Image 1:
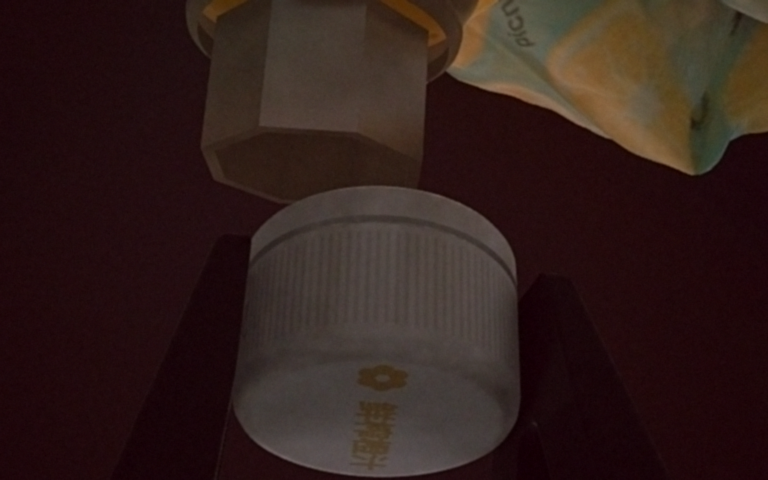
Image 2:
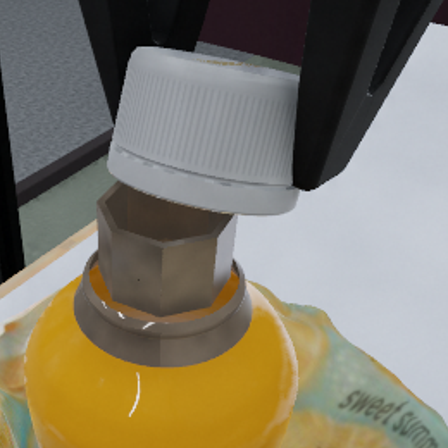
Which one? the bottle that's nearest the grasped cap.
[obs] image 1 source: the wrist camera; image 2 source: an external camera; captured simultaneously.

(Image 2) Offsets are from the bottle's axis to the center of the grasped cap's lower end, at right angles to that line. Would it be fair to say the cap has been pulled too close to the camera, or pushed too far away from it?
pulled
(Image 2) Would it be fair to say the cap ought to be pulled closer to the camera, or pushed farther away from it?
pushed
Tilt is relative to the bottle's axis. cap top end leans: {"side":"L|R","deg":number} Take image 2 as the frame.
{"side":"R","deg":8.8}
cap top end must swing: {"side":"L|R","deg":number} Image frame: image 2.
{"side":"L","deg":8.8}
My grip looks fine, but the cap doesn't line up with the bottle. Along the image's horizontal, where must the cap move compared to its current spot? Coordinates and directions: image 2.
To the left of it.
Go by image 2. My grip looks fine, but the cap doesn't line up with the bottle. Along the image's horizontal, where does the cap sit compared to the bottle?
To the right of it.
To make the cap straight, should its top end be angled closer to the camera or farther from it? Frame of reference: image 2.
It should be angled closer to the camera.
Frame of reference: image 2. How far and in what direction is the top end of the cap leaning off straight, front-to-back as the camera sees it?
18.8° away from the camera
